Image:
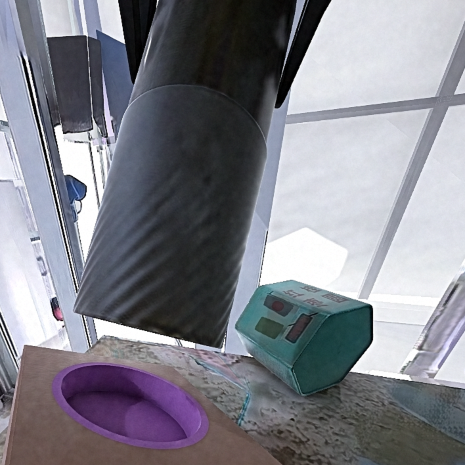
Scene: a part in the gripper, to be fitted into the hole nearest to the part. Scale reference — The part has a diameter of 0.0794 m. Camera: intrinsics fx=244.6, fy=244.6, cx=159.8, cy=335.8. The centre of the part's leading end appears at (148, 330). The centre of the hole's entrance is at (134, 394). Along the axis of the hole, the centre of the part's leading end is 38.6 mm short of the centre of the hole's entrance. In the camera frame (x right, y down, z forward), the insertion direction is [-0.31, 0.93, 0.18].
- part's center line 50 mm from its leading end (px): (170, 240)
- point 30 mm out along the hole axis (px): (149, 346)
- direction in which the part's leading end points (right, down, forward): [-0.24, 0.97, 0.02]
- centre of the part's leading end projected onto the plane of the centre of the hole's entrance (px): (128, 394)

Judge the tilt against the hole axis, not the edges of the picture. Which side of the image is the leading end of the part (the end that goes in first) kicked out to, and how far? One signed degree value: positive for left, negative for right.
-4°

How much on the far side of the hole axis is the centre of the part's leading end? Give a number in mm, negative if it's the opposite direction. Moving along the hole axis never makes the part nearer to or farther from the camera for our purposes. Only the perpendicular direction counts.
-2

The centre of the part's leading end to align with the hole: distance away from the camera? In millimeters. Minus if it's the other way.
2

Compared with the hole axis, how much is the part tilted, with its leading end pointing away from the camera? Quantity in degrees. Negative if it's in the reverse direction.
-10
